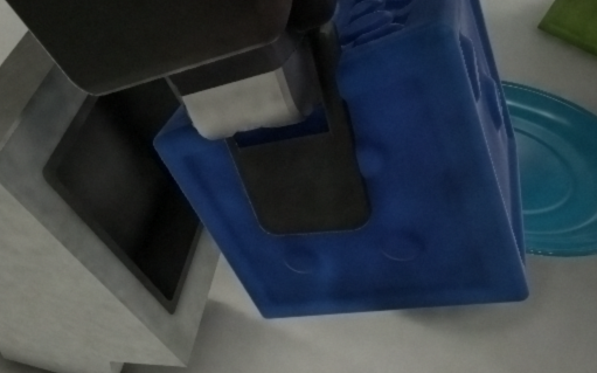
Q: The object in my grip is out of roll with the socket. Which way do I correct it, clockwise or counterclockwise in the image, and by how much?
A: Counterclockwise, by 11°.
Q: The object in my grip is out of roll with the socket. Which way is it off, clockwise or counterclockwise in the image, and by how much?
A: Clockwise, by 11°.
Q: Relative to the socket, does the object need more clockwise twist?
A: No.
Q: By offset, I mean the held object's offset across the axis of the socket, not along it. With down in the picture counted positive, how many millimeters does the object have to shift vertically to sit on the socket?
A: -5.1 mm
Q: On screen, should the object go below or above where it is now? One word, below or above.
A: above
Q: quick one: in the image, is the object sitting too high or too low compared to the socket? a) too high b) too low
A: b
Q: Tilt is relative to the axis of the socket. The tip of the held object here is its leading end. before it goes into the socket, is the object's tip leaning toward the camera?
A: no
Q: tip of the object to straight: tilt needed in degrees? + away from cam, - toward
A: -4°
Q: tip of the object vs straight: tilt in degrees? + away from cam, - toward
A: +4°
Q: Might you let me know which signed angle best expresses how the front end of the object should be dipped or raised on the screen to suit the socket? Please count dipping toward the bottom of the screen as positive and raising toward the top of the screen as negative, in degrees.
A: -5°
